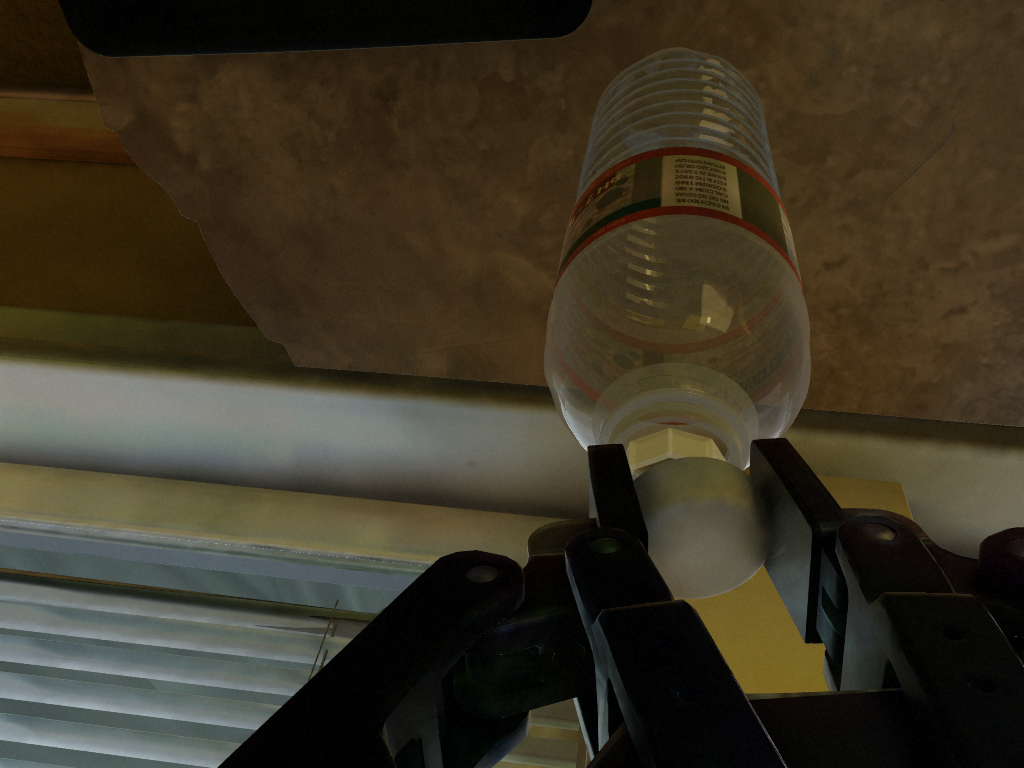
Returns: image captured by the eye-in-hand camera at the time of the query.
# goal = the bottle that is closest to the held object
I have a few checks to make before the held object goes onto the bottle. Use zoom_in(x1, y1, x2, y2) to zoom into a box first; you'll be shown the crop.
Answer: zoom_in(580, 350, 870, 640)
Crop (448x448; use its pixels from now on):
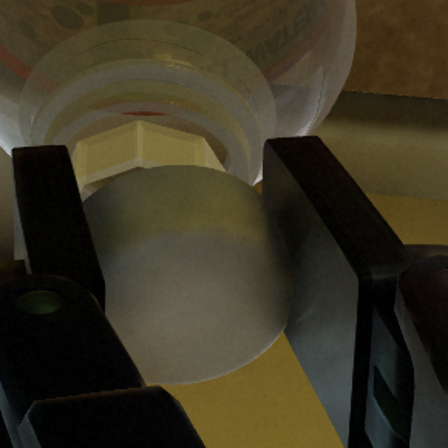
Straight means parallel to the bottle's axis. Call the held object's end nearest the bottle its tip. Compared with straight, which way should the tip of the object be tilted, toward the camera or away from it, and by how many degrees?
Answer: Toward the camera, 5°
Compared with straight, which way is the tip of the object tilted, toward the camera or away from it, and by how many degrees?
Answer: Away from the camera, 5°
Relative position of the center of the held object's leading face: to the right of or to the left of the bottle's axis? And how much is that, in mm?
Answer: right, 2.9 mm
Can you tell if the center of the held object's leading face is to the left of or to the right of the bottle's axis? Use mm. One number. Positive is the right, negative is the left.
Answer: 2.9
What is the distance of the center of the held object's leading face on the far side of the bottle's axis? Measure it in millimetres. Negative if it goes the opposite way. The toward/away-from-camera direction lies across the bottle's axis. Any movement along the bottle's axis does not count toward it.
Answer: -0.5
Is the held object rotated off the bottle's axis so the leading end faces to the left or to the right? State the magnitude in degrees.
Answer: left, 9°
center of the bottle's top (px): (144, 222)
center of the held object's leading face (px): (167, 251)
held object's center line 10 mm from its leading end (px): (181, 306)
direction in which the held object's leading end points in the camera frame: [0.00, -0.54, 0.84]
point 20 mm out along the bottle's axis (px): (143, 343)
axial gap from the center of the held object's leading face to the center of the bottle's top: 5.5 mm
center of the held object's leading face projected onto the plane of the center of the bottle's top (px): (167, 220)
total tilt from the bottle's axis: 10°
